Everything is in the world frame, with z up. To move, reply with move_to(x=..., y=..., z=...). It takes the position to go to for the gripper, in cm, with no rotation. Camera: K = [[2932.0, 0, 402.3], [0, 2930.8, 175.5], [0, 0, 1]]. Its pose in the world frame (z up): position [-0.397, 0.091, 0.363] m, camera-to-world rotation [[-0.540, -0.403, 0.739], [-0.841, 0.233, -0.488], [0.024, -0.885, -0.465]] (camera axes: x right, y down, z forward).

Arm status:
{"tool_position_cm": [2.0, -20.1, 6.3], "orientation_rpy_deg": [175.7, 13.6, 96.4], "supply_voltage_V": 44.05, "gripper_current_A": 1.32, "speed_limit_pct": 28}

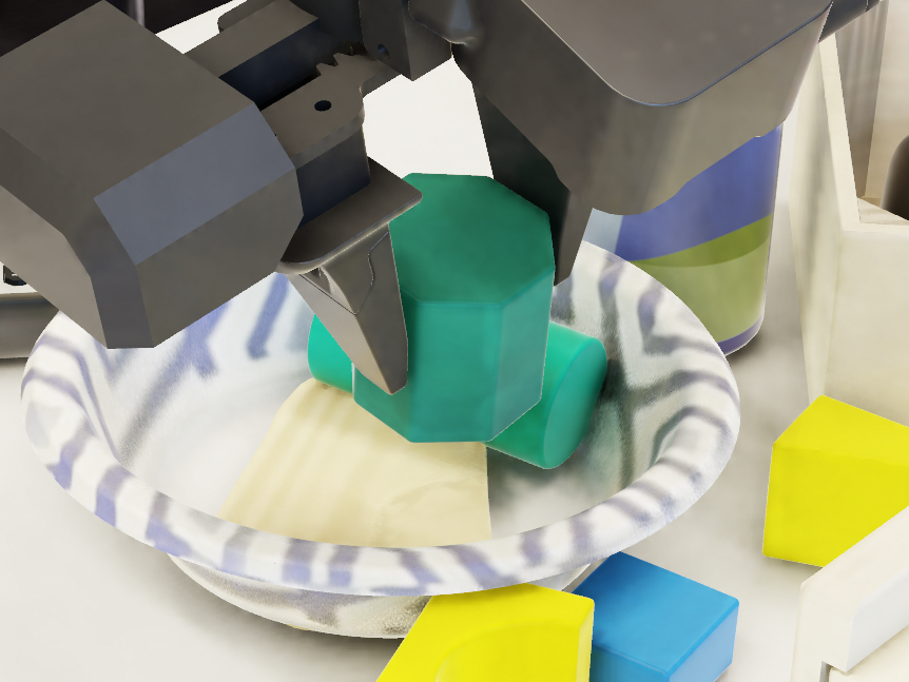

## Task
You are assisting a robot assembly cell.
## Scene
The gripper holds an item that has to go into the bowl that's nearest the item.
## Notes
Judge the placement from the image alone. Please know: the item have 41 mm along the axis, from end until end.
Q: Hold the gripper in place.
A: move_to(x=2.0, y=-20.1, z=6.3)
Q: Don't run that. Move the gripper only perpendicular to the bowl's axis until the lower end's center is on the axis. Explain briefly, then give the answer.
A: Now at [2.0, -20.1, 6.3]
Move by [2.1, 0.1, 0.0]
x: 2.0 + 2.1 = 4.1
y: -20.1 + 0.1 = -20.0
z: 6.3 + 0.0 = 6.3
Answer: move_to(x=4.1, y=-20.0, z=6.3)
